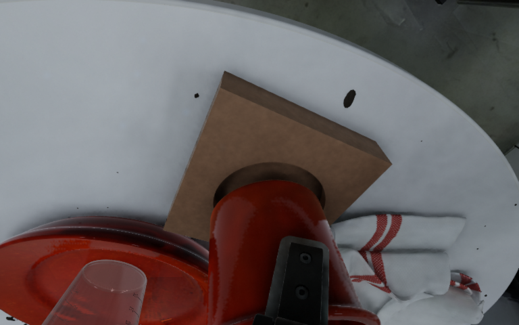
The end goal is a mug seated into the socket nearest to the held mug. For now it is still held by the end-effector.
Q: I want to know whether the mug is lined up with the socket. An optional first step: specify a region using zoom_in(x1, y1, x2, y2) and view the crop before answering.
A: zoom_in(160, 90, 390, 320)
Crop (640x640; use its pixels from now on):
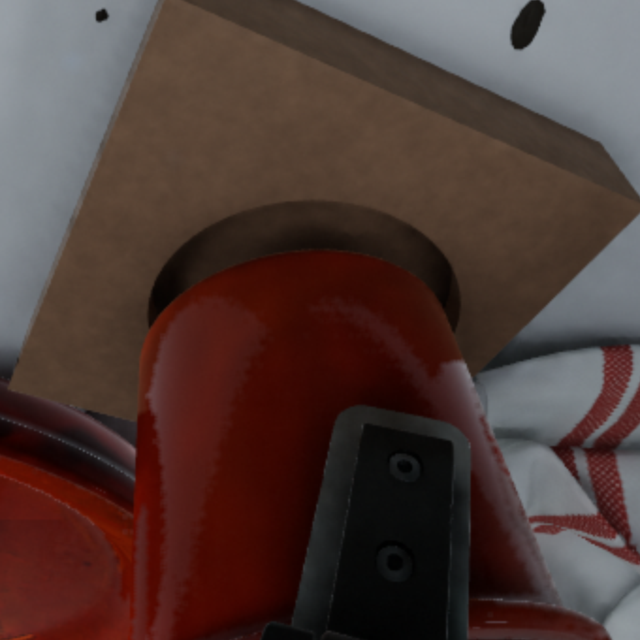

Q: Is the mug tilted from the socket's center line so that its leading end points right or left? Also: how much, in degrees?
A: Left, 5°

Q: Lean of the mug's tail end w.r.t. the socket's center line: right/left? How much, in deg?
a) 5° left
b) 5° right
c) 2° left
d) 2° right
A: b

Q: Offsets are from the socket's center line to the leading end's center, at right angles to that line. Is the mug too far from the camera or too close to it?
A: Too far from the camera, by 1.5 mm.

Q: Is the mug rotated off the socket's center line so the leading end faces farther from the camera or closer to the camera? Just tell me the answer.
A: Closer

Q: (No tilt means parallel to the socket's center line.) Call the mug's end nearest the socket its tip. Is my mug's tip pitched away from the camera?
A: No.
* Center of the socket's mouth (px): (304, 323)
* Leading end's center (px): (293, 348)
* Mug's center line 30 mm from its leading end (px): (312, 454)
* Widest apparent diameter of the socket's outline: 312 px
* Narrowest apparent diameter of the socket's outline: 215 px
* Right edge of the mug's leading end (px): (437, 327)
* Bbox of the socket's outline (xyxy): [147, 201, 460, 416]
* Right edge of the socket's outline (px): (459, 312)
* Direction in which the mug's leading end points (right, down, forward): [-0.13, -0.66, 0.74]
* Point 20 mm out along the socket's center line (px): (309, 383)
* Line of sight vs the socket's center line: 48°
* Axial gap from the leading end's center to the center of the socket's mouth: 7.2 mm
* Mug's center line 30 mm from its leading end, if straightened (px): (300, 450)
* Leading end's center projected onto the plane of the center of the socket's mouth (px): (292, 327)
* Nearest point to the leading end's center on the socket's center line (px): (306, 343)
